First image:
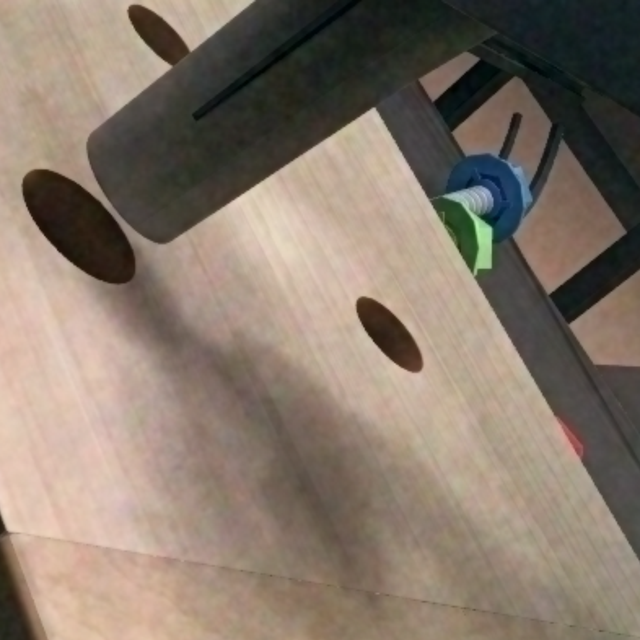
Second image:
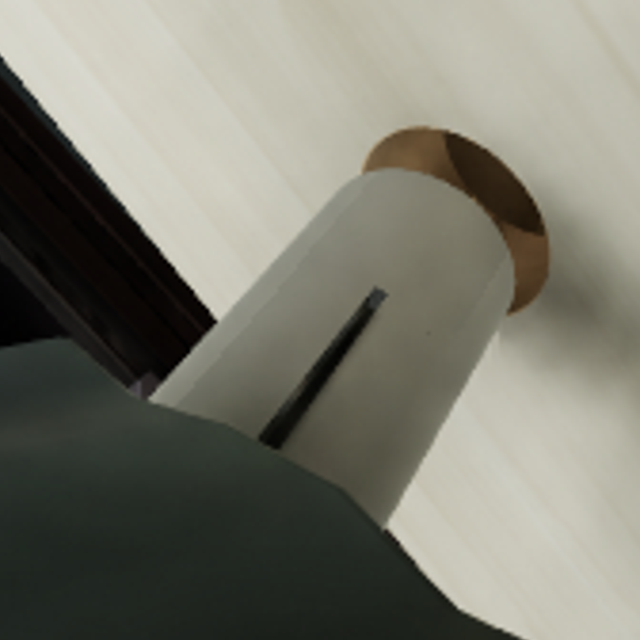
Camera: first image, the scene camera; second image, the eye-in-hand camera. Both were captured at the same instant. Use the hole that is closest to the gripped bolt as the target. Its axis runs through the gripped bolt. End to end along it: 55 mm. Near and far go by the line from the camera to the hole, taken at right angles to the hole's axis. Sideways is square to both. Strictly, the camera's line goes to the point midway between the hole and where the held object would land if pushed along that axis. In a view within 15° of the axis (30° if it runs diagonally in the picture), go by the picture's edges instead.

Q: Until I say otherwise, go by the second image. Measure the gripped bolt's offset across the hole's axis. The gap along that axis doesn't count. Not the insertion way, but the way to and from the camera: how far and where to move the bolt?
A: 2 mm farther from the camera
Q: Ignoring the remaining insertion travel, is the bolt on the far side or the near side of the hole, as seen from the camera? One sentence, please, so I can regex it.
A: It is on the near side.
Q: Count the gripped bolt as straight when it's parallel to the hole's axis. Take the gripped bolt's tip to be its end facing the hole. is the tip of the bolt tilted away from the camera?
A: yes
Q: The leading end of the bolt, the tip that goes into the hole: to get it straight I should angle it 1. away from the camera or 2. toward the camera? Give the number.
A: 2
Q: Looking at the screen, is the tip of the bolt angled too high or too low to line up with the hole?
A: Too high
